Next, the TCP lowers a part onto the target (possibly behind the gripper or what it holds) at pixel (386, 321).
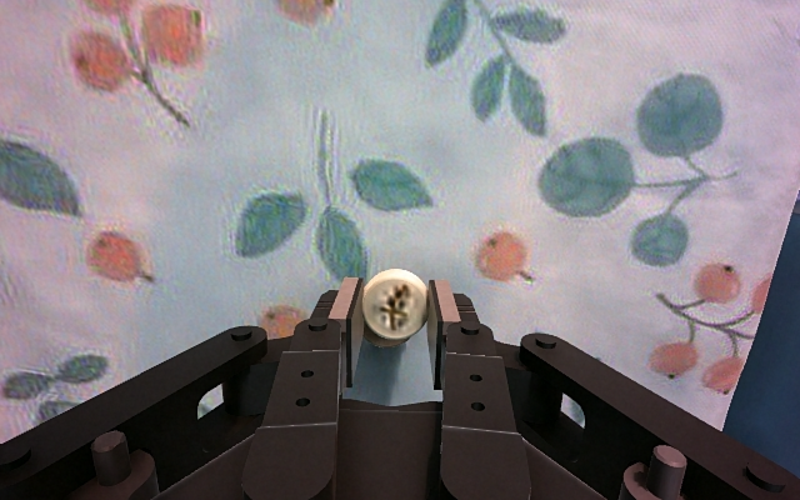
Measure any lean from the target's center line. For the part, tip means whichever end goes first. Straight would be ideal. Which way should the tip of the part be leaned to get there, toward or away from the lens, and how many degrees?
Toward the lens, 4.2°

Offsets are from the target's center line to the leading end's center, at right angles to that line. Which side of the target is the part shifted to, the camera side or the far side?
The camera side, 11 mm.

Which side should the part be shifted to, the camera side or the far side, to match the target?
The far side, 11 mm.

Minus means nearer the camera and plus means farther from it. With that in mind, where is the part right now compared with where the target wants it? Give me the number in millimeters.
-11 mm

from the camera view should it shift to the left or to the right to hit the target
to the left

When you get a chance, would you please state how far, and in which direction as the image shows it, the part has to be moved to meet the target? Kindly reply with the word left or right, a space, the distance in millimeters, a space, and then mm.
left 3 mm

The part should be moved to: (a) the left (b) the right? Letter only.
a
